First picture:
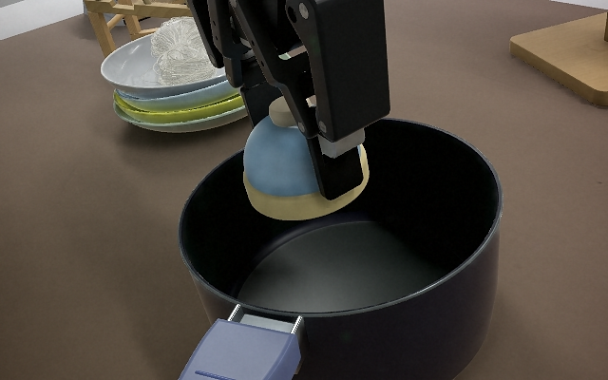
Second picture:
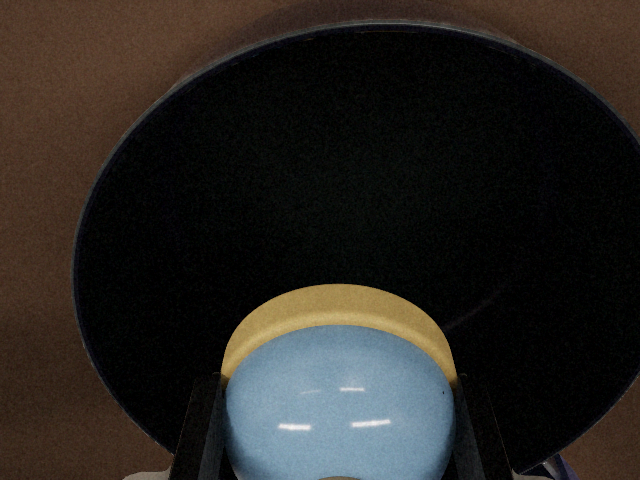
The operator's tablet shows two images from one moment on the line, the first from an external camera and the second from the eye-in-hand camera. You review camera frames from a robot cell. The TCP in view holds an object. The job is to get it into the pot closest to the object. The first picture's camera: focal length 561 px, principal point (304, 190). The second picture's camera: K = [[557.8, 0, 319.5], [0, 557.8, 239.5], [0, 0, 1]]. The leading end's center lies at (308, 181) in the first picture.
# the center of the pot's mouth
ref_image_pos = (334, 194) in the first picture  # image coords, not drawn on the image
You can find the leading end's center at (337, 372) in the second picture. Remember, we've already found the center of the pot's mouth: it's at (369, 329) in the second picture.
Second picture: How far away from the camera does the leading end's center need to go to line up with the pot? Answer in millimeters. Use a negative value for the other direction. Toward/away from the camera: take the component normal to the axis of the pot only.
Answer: -8.3
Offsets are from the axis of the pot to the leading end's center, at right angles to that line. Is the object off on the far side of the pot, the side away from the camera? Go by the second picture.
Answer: Yes
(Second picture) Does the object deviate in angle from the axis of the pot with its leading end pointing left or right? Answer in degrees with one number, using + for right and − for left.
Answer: +1
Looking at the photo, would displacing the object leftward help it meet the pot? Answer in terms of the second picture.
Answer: No
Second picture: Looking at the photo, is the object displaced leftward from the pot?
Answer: Yes
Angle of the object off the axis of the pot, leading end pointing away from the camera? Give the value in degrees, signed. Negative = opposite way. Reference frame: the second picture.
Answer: -2
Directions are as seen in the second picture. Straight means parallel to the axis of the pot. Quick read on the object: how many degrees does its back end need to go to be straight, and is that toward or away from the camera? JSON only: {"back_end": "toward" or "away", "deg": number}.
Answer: {"back_end": "toward", "deg": 2}
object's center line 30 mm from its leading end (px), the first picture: (296, 133)
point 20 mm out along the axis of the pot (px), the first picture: (328, 163)
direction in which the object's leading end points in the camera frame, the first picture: [0.20, 0.80, 0.57]
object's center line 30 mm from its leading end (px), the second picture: (338, 465)
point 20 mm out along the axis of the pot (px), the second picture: (374, 379)
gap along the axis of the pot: 8.3 mm
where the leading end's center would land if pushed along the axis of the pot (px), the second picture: (336, 352)
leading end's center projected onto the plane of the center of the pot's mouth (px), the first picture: (310, 194)
